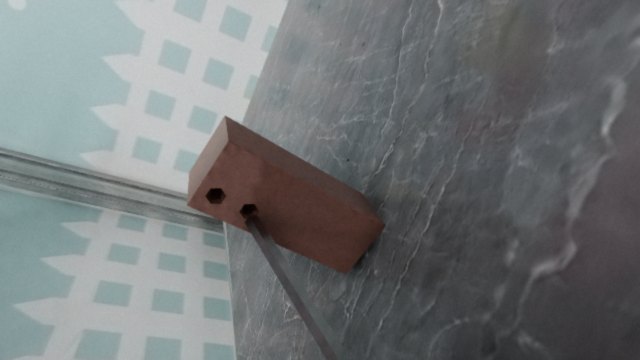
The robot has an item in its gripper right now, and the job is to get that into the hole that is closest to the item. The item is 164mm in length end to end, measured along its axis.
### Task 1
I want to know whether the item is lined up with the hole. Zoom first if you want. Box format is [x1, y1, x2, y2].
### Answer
[210, 170, 310, 270]
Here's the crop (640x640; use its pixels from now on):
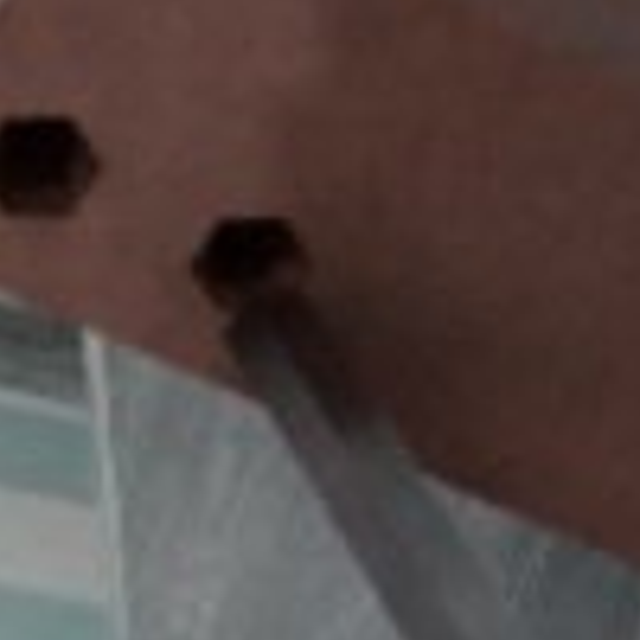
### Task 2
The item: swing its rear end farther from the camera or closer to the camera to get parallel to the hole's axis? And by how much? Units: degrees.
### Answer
Closer, 4 degrees
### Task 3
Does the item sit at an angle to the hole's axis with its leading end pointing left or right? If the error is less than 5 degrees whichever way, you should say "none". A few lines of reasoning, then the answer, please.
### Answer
Leading end at (271, 327)
20 mm back along its center line: (420, 564)
If it were straight, that would be at (318, 569)
The difference has a component of 101.6 px right
At about 22.68 px/mm, that's 101.6 / 22.68 = 4.5 mm
Its rear end leans asin(4.5 / 20) = 13° that way, so its leading end points left
Final answer: Left
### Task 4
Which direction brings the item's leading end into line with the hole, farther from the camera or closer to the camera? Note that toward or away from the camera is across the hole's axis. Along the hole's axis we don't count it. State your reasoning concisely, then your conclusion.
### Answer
Leading end at (271, 327), hole at (251, 265)
Gap along the axis ≈ 2.5 mm
Pushed straight in, it lands at (266, 301)
Its miss has a component of 38.3 px farther from the camera
Scale that way ≈ 16.4 px/mm
Offset = 38.3 / 16.4 = 2.3 mm
Final answer: Closer
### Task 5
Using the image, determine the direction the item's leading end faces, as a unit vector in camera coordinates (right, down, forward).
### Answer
[-0.47, -0.46, 0.76]
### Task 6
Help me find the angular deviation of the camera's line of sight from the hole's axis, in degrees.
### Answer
32 degrees
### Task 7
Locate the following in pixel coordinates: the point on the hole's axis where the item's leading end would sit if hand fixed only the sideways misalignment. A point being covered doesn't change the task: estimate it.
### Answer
(256, 290)
